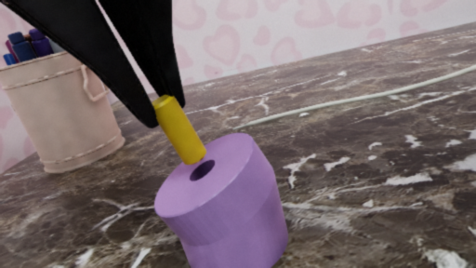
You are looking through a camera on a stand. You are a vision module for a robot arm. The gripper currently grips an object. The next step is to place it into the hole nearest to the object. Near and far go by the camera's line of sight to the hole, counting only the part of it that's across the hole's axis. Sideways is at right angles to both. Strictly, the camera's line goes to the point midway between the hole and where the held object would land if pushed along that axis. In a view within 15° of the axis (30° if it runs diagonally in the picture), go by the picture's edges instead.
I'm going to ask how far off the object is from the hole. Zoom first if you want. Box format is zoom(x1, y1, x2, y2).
zoom(130, 90, 280, 240)
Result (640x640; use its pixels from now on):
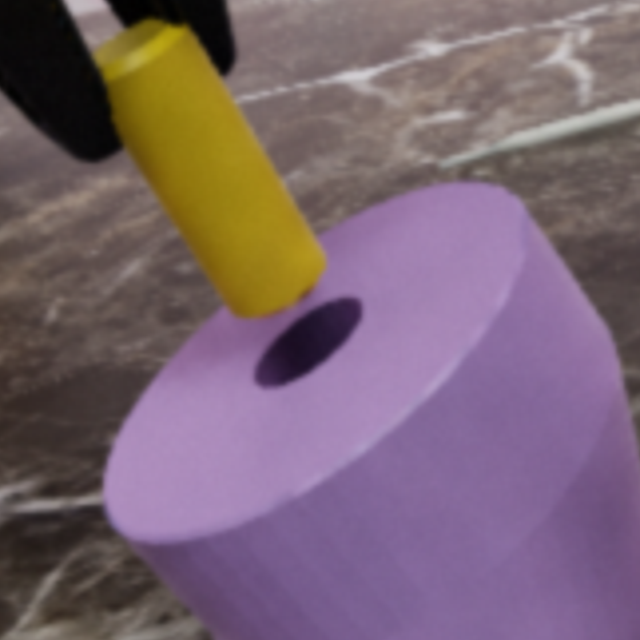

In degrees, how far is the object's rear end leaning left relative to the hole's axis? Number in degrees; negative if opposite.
-6

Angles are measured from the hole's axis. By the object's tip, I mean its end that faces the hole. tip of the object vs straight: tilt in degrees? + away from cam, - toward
+5°

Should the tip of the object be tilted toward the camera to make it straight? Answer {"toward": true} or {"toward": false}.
{"toward": true}

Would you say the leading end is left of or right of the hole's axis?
Right

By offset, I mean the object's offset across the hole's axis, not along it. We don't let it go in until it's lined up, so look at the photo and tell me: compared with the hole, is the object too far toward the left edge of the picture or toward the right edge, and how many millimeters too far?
Toward the right edge, 1.2 mm

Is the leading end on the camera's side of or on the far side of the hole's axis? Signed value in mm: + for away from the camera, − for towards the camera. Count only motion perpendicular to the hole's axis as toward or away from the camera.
-4.1

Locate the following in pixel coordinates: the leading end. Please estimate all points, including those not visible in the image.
[282, 290]

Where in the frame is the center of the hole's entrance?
[308, 341]

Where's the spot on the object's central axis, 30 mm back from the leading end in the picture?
[139, 58]

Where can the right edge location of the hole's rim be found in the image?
[360, 300]

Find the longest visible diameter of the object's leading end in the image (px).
110 px

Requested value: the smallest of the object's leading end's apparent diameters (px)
46 px

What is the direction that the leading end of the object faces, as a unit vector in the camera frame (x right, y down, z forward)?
[0.42, 0.80, 0.42]

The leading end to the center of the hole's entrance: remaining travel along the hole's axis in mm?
8.2 mm

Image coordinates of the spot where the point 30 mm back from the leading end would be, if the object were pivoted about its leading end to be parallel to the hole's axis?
[110, 70]

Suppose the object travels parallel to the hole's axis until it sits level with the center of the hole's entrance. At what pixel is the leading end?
[325, 345]
